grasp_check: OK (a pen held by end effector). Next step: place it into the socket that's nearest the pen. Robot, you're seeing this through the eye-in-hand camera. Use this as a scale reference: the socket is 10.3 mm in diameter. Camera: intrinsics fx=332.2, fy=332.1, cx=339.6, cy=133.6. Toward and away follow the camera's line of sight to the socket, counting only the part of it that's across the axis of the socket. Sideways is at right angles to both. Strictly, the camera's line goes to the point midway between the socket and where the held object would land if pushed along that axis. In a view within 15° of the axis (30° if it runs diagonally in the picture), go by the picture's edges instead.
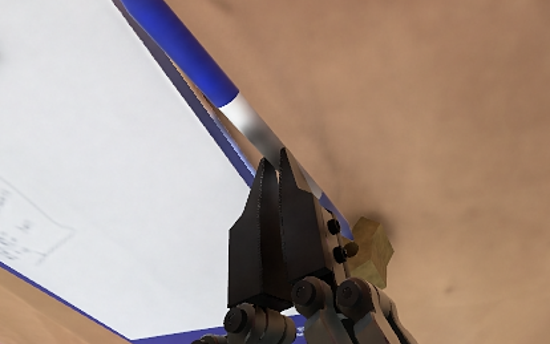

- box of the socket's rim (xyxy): [342, 242, 358, 257]
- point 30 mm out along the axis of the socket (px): [331, 218]
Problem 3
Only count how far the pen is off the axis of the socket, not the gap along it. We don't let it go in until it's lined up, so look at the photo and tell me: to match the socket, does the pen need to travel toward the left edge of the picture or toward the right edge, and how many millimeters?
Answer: Toward the left edge, 4.2 mm
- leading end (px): [353, 239]
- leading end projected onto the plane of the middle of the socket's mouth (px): [356, 245]
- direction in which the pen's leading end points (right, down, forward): [0.44, 0.66, 0.61]
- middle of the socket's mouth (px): [350, 249]
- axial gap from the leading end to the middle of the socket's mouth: 5.7 mm
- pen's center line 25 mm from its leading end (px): [333, 218]
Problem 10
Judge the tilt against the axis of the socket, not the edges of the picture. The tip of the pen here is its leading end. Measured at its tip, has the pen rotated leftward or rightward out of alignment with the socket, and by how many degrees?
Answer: Rightward, 7°
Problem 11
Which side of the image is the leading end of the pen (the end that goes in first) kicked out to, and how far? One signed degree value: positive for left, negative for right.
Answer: -7°
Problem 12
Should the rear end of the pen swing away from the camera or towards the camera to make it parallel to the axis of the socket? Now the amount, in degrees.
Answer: away, 3°
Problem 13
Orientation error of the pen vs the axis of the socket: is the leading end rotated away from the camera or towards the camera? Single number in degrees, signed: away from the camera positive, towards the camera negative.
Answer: 3
